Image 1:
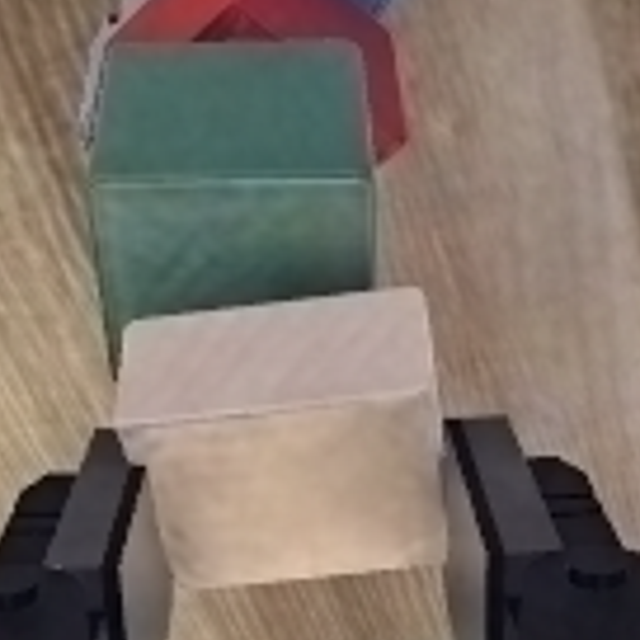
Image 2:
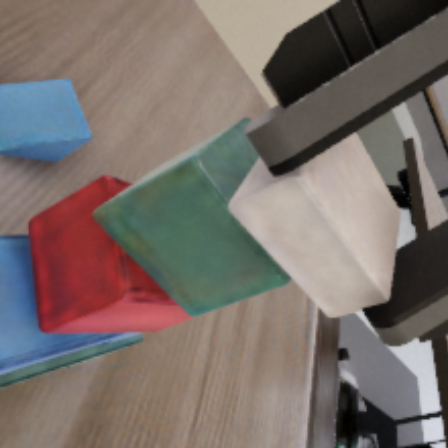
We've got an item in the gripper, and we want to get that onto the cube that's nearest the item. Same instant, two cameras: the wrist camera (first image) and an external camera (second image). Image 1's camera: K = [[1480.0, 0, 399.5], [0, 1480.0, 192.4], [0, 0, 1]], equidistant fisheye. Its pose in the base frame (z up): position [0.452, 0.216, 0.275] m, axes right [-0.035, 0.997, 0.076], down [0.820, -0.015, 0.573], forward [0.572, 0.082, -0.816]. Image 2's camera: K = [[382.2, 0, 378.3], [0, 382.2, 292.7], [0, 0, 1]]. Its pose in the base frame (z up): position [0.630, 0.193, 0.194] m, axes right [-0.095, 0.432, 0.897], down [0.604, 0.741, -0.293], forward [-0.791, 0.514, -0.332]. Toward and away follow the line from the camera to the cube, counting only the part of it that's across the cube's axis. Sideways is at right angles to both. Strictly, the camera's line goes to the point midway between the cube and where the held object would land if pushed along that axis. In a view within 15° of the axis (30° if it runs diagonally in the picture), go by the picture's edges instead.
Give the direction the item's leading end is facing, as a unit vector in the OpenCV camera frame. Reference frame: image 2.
[-0.88, 0.24, 0.42]

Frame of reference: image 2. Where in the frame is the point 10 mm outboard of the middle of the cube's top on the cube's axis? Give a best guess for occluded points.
x=307, y=179

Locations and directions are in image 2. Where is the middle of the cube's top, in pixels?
x=270, y=196

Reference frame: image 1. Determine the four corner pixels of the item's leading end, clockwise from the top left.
x=120, y=317, x=422, y=280, x=449, y=457, x=182, y=487

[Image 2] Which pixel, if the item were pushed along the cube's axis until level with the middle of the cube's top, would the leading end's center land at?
x=273, y=236

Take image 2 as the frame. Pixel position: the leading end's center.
x=302, y=223

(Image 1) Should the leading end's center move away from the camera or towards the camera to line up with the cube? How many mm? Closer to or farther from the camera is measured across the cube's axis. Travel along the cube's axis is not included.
Towards, 8.1 mm

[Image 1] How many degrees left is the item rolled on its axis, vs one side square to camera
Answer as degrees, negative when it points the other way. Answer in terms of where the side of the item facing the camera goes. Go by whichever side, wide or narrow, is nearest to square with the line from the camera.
9.1

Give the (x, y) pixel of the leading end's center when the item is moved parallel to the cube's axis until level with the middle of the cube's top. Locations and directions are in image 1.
x=292, y=346

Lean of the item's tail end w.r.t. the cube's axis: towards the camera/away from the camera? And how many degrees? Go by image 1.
Away, 6.0°

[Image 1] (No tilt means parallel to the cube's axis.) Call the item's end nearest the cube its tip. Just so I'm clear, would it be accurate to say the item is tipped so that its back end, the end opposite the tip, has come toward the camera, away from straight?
No

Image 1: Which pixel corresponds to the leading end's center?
x=293, y=392

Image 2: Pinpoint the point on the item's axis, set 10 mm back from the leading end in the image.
x=343, y=207

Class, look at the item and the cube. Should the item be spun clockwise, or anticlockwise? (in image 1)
clockwise

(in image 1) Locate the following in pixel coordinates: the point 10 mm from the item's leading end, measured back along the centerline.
x=294, y=464

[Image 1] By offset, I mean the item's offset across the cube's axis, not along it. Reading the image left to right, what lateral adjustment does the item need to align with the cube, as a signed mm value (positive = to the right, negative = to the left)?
-6.0 mm

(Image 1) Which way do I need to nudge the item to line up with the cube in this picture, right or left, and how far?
Left, 6.0 mm

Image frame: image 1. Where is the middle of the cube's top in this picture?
x=236, y=290

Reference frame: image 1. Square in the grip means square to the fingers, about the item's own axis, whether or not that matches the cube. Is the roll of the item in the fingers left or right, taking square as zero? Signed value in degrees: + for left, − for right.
7.8
